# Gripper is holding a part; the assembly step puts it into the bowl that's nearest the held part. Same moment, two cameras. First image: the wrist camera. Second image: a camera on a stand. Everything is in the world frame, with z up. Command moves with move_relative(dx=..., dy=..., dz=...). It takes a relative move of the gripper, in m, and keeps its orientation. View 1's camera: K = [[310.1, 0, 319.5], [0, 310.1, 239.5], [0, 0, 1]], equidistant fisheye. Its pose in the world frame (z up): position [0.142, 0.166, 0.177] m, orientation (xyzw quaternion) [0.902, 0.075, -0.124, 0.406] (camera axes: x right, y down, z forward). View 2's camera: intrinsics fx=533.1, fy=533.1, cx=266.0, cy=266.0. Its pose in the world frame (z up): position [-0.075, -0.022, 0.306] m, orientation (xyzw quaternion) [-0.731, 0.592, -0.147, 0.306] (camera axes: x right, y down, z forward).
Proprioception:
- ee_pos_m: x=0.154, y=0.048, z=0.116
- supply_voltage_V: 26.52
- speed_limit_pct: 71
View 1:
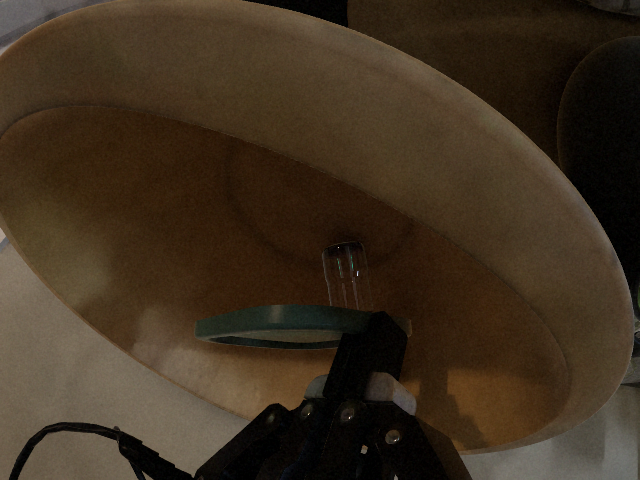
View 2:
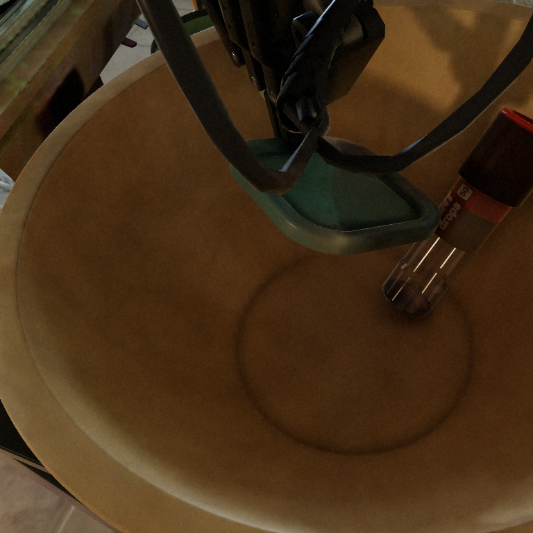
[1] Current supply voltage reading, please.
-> 26.52 V
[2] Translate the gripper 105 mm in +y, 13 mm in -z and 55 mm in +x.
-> move_relative(dx=0.055, dy=0.105, dz=-0.013)
